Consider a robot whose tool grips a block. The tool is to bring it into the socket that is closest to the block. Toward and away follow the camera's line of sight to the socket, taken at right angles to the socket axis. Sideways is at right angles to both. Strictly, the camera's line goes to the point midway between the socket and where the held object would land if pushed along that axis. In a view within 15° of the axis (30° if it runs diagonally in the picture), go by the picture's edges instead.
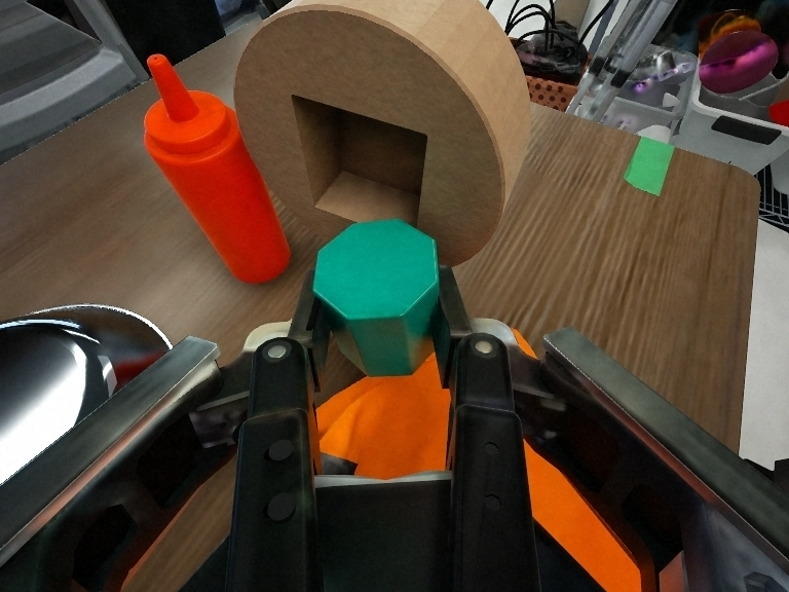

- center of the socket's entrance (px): [360, 177]
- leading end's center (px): [383, 260]
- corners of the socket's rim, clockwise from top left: [290, 93], [427, 134], [414, 243], [314, 206]
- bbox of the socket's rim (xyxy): [290, 93, 427, 243]
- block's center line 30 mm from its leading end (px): [385, 329]
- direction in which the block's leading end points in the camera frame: [-0.04, -0.81, 0.58]
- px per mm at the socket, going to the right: 3.2
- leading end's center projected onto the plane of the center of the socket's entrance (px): [392, 244]
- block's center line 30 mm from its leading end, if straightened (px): [345, 325]
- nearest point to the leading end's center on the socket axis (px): [349, 193]

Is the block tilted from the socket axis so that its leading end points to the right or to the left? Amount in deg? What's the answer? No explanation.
left, 22 degrees

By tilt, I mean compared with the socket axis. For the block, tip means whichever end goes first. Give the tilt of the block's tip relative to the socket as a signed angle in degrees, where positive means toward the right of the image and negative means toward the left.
-22°

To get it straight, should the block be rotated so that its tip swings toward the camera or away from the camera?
Toward the camera

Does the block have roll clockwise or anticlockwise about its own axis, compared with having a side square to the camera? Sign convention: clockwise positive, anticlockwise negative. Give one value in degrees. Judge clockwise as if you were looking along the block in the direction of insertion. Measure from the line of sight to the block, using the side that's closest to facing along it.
-6

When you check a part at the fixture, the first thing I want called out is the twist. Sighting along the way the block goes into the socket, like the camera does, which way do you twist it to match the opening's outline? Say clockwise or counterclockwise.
clockwise

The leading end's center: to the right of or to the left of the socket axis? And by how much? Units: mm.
right, 21.8 mm

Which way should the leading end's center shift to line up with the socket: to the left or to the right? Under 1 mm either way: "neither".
left

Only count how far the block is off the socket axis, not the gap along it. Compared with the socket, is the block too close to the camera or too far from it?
Too far

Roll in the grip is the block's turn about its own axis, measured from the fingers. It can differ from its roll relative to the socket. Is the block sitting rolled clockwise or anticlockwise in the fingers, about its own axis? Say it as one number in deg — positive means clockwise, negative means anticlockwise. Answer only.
-7
